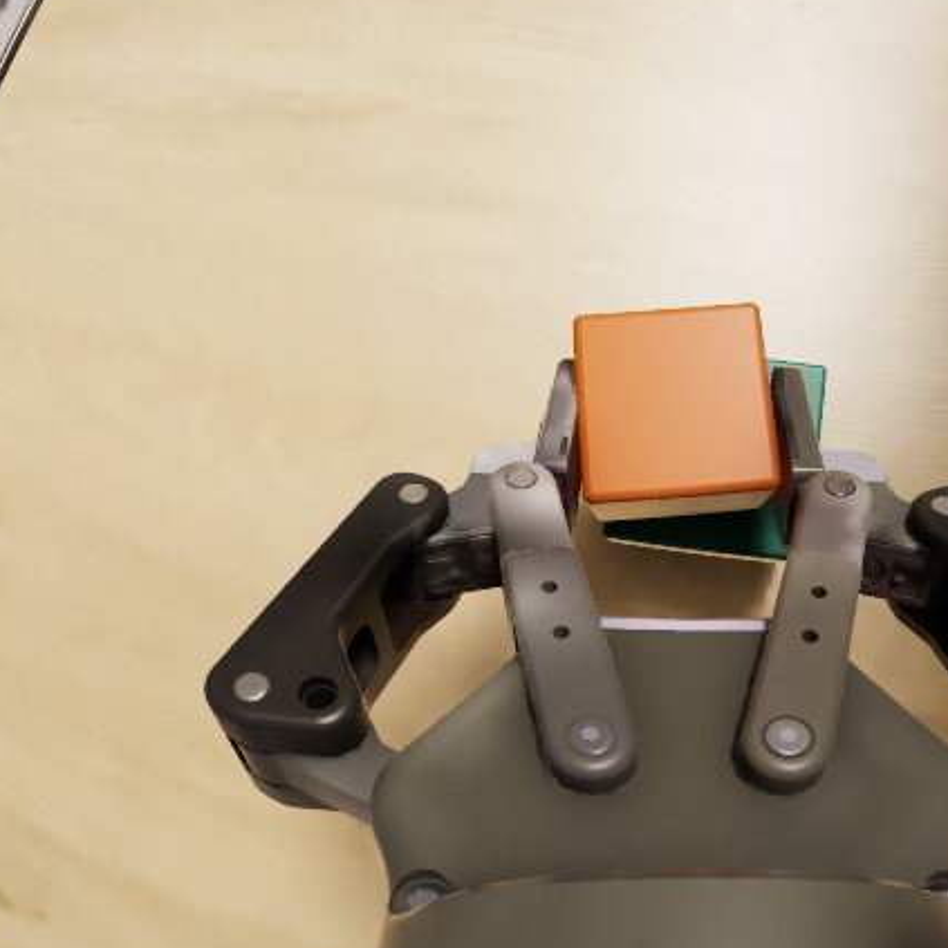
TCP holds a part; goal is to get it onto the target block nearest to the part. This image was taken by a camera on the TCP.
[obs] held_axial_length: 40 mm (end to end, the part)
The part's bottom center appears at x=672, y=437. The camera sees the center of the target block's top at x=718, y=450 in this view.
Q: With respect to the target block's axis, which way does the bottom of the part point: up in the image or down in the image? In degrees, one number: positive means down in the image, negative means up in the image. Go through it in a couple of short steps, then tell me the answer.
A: Bottom at x=672, y=437
30 mm back along its center line: x=674, y=410
If it were straight, that would be at x=675, y=416
The difference has a component of 6.7 px up in the image
At about 4.68 px/mm, that's 6.7 / 4.68 = 1.4 mm
Its back end leans asin(1.4 / 30) = 3° that way, so its bottom points down in the image
Answer: +3
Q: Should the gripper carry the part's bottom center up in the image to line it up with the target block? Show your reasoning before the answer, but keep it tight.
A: Bottom at x=672, y=437, target block at x=718, y=450
Gap along the axis ≈ 3.9 mm
Pushed straight on, it lands at x=671, y=439
Its miss has a component of 11.1 px up in the image
Scale that way ≈ 3.99 px/mm
Offset = 11.1 / 3.99 = 2.8 mm
Answer: No
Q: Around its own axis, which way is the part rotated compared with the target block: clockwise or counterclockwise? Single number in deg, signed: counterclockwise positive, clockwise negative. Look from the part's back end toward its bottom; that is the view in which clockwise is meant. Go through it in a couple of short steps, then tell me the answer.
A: Across its bottom, its midline runs from x=591, y=442 to x=752, y=430
Matched to the target block, that would run from x=591, y=425 to x=752, y=447
So it's rolled about 13° counterclockwise
Answer: +13
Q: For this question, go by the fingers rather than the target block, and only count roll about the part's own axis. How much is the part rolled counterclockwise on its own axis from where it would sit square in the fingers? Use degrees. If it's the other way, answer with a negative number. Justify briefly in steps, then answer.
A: Across its bottom, its midline runs from x=591, y=442 to x=752, y=430
Square in the fingers, that would run from x=591, y=433 to x=753, y=438
So it's rolled about 6° counterclockwise
Answer: +6
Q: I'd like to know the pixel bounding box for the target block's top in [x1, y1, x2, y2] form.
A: [600, 338, 828, 563]
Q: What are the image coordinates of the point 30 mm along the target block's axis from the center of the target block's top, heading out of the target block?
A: x=728, y=432
